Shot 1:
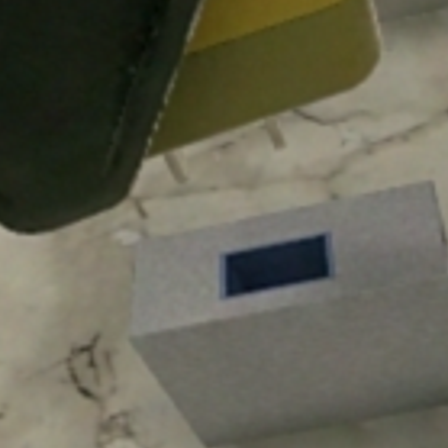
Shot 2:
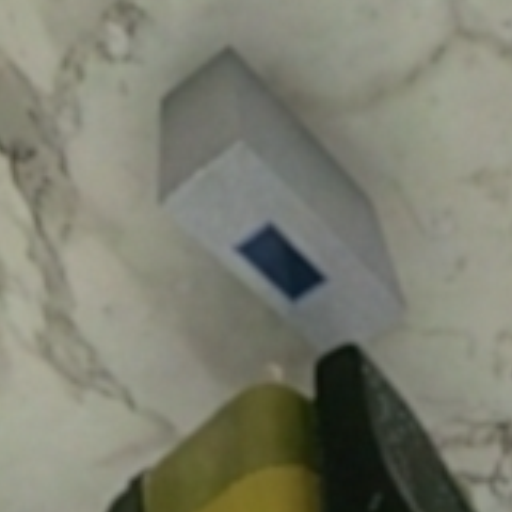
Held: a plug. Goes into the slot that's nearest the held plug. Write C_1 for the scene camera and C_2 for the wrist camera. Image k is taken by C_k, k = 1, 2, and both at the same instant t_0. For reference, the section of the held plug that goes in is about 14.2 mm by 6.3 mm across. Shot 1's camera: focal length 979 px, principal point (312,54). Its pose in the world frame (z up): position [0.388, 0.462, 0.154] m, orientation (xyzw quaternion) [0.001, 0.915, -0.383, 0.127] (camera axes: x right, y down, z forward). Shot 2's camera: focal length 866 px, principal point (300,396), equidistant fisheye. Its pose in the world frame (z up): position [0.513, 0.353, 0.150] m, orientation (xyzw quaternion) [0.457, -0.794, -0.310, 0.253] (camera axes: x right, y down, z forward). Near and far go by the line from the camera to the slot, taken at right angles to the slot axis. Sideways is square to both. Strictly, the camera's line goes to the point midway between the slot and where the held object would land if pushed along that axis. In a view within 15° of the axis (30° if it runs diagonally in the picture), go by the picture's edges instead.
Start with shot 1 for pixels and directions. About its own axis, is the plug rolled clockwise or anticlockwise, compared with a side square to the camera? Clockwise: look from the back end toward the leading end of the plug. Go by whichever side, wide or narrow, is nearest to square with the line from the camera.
clockwise
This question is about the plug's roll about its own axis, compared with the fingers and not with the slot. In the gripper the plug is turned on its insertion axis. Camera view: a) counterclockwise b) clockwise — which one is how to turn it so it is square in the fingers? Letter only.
b
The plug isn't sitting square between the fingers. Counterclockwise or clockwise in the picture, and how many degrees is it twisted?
Counterclockwise, 9°
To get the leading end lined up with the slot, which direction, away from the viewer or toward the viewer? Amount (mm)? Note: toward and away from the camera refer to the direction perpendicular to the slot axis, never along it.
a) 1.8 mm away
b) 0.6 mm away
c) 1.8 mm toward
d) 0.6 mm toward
a
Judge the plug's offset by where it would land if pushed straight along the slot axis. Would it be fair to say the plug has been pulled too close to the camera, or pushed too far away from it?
pulled
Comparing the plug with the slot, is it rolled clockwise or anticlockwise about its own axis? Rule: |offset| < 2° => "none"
anticlockwise
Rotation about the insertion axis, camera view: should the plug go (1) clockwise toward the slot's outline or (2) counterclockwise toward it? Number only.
1
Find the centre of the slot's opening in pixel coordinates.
(275,265)
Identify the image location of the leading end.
(230,156)
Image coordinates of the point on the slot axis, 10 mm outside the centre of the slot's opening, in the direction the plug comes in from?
(257,225)
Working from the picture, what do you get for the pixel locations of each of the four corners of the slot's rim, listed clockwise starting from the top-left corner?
(224,254), (325,234), (329,277), (225,297)
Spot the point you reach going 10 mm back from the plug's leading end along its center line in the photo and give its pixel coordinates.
(208,103)
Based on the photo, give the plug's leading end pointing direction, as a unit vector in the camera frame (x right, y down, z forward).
[0.21, 0.70, 0.69]
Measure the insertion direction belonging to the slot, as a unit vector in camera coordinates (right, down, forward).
[0.23, 0.70, 0.67]
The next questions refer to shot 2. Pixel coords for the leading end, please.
(298,388)
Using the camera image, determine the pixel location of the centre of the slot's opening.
(282,264)
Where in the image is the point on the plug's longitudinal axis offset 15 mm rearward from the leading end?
(311,471)
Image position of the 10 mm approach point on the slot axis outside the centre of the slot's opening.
(288,303)
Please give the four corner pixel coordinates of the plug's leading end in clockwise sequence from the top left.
(249,379), (274,357), (345,397), (320,416)
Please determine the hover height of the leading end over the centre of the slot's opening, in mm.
26.7 mm
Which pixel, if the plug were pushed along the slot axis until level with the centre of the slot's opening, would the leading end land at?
(279,273)
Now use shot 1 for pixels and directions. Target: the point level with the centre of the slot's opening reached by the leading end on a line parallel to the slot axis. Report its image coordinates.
(284,272)
